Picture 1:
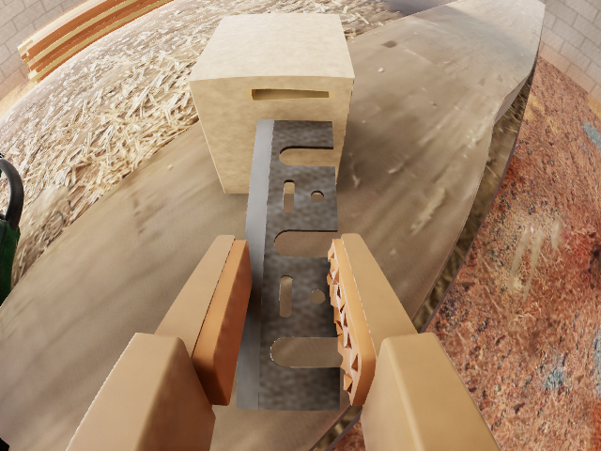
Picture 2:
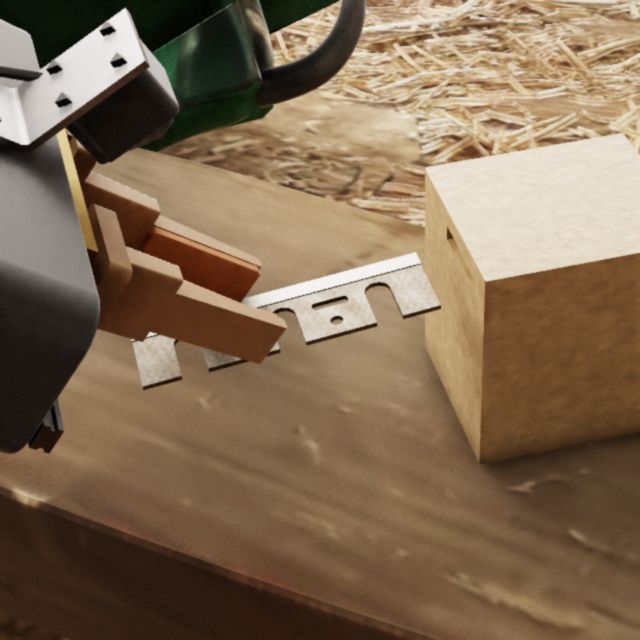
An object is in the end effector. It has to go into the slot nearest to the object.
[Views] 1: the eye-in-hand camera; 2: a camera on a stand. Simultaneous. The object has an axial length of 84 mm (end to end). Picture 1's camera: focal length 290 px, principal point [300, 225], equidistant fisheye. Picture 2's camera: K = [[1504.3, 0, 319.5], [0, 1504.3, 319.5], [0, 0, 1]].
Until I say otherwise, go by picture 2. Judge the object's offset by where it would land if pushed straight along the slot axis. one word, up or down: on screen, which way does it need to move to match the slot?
up
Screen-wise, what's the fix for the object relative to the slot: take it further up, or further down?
Take it further up on the screen.
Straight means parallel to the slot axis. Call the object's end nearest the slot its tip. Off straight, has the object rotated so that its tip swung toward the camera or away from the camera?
Toward the camera
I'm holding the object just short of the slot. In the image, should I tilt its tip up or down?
Down
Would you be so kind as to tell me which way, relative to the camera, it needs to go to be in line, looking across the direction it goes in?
Toward the camera
